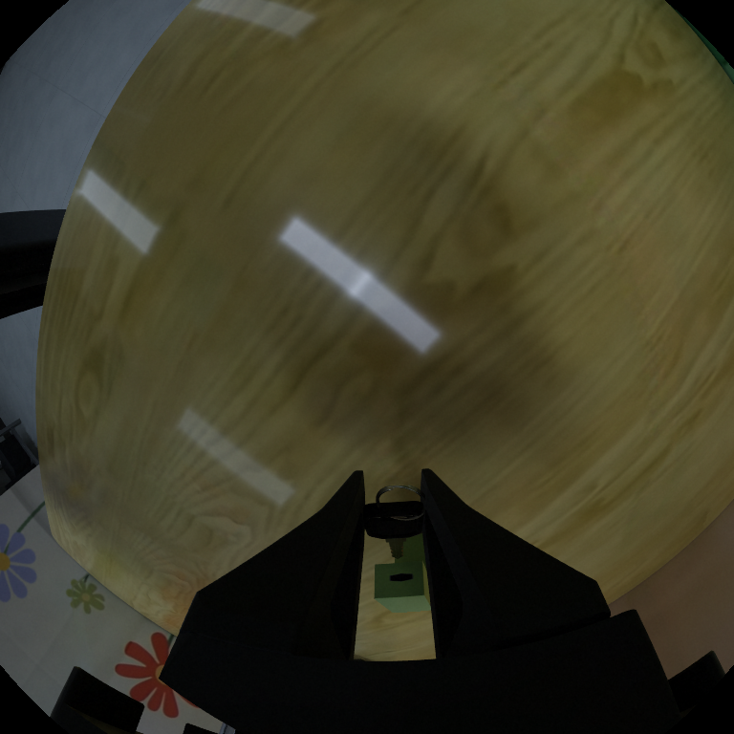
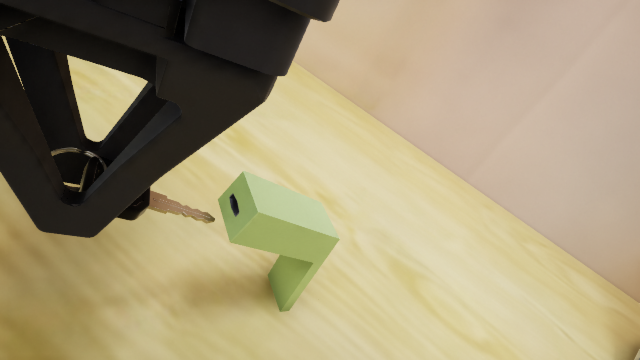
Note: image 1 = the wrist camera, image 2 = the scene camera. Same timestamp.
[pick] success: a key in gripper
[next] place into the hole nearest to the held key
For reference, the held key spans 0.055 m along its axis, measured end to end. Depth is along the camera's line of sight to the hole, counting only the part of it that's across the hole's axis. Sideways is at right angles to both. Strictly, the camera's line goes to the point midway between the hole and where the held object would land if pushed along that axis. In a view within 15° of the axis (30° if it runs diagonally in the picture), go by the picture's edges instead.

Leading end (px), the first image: (397, 557)
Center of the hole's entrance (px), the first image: (401, 577)
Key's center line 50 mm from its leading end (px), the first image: (391, 497)
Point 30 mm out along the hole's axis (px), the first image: (387, 557)
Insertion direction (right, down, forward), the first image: [0.25, 0.77, 0.59]
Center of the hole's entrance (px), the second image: (234, 204)
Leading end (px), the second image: (214, 220)
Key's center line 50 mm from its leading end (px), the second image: (60, 170)
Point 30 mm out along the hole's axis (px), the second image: (156, 179)
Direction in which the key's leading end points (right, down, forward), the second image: [0.74, 0.35, 0.58]
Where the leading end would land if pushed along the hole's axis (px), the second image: (220, 222)
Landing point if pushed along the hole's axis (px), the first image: (398, 559)
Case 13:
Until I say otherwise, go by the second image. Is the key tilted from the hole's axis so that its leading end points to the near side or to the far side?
Near side
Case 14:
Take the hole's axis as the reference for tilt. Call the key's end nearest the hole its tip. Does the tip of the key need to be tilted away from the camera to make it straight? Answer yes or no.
yes
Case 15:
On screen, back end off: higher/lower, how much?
Higher, 2°
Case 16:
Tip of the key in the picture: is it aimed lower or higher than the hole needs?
lower
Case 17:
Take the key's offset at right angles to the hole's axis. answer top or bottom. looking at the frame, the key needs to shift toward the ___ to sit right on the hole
top
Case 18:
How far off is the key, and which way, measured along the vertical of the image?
7 mm toward the bottom
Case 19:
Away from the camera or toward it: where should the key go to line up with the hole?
Toward it
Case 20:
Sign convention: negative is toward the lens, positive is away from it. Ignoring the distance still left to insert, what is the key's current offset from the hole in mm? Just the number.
5
